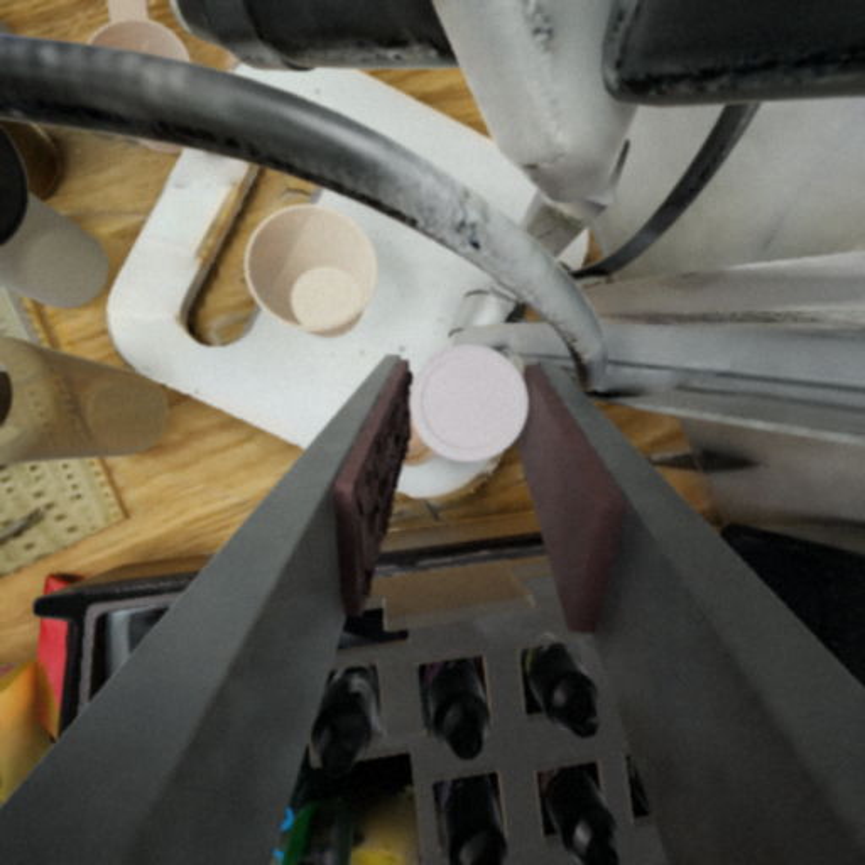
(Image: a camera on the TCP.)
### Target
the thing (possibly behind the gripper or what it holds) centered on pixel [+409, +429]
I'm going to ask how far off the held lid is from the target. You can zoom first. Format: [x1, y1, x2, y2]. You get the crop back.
[360, 290, 610, 540]
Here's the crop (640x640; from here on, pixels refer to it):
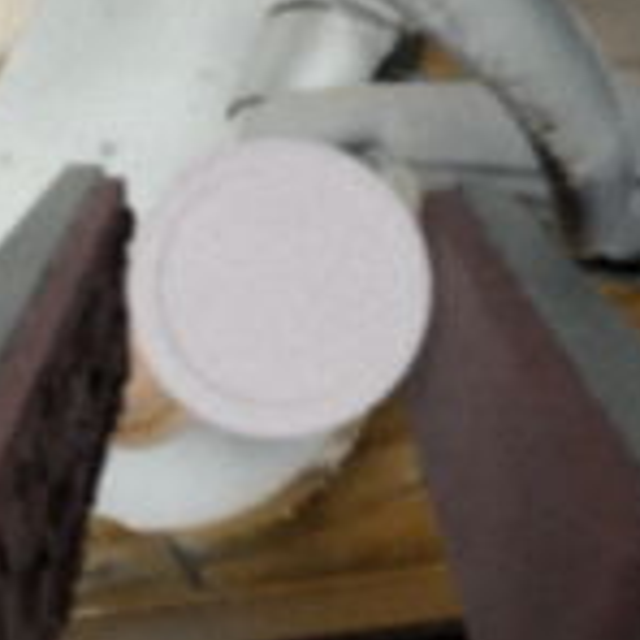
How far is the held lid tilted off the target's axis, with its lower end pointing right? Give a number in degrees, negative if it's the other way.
7
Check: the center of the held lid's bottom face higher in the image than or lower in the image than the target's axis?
higher
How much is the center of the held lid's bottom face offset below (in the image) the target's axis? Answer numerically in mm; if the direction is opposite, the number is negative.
-4
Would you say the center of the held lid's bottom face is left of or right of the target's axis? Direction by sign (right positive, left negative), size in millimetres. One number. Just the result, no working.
11
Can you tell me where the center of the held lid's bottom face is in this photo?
[275, 295]
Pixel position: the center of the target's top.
[127, 355]
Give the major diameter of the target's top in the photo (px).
193 px
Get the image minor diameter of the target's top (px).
188 px
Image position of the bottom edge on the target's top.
[127, 452]
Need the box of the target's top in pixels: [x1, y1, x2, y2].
[30, 260, 222, 452]
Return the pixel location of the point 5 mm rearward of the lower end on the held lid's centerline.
[278, 285]
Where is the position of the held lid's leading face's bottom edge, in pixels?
[276, 440]
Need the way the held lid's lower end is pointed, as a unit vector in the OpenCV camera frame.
[0.03, 0.09, 1.00]
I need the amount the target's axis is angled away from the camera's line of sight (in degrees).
3°
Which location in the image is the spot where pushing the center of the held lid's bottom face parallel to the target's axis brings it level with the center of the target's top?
[224, 323]
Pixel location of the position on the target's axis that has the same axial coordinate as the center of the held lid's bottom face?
[141, 340]
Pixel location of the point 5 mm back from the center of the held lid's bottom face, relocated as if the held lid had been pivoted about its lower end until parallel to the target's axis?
[286, 289]
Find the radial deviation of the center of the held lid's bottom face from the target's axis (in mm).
12 mm
